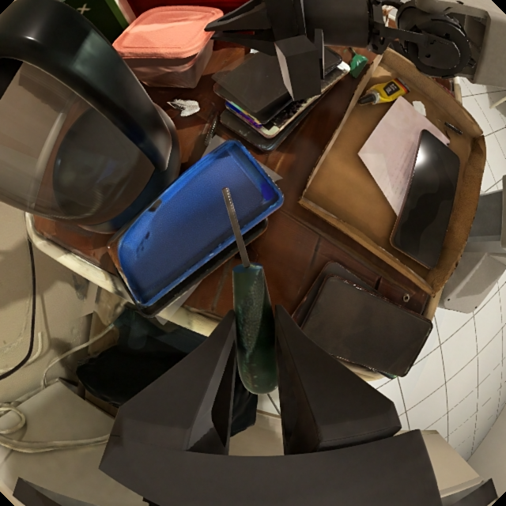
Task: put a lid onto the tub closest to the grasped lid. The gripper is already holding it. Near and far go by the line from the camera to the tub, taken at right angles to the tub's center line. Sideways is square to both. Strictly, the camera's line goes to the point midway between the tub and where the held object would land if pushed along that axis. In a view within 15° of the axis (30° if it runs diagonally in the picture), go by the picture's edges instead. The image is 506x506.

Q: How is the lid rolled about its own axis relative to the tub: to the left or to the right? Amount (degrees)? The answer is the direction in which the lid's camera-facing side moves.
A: 0°
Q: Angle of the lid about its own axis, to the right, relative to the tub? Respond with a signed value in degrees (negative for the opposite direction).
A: 0
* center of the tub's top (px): (166,38)
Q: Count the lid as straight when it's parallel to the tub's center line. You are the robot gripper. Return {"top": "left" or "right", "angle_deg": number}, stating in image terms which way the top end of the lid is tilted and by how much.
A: {"top": "right", "angle_deg": 8}
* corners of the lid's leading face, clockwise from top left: (150,11), (229,13), (194,60), (105,59)
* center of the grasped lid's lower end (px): (168,30)
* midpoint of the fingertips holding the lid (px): (208,31)
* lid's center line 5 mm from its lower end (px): (167,27)
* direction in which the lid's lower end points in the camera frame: [-0.08, 0.09, 0.99]
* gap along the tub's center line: 10 mm
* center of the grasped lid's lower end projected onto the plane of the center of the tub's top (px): (170,36)
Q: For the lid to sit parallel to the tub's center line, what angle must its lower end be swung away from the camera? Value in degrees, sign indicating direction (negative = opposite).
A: 3
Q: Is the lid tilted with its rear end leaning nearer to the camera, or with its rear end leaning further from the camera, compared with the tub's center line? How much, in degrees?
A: further, 3°
